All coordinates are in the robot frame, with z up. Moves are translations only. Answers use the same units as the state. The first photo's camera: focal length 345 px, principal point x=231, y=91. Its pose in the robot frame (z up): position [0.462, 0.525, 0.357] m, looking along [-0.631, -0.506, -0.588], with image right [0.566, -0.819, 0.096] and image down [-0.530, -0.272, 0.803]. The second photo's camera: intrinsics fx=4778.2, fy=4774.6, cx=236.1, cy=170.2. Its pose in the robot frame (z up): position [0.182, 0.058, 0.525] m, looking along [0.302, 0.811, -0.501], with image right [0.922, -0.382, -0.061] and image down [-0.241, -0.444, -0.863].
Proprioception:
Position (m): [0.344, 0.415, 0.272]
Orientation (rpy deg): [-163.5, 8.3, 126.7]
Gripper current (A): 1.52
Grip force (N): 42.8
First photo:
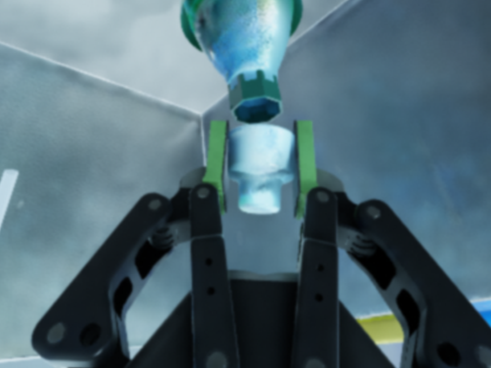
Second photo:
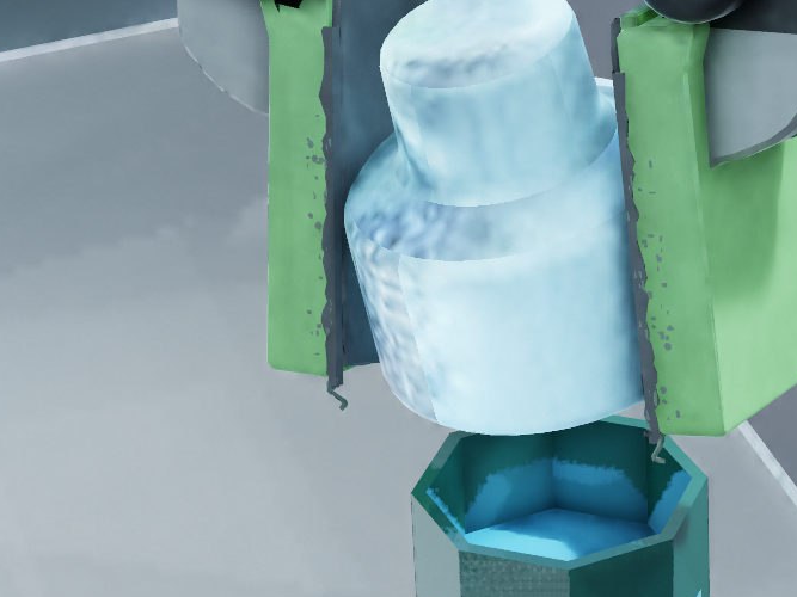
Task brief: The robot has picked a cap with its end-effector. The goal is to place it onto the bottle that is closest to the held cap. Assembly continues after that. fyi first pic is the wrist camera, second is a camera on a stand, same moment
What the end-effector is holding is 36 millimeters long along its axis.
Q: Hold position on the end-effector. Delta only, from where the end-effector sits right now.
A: [0.000, 0.000, 0.000]
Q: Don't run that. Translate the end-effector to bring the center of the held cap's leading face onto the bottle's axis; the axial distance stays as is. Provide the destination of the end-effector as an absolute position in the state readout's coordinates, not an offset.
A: [0.343, 0.414, 0.272]
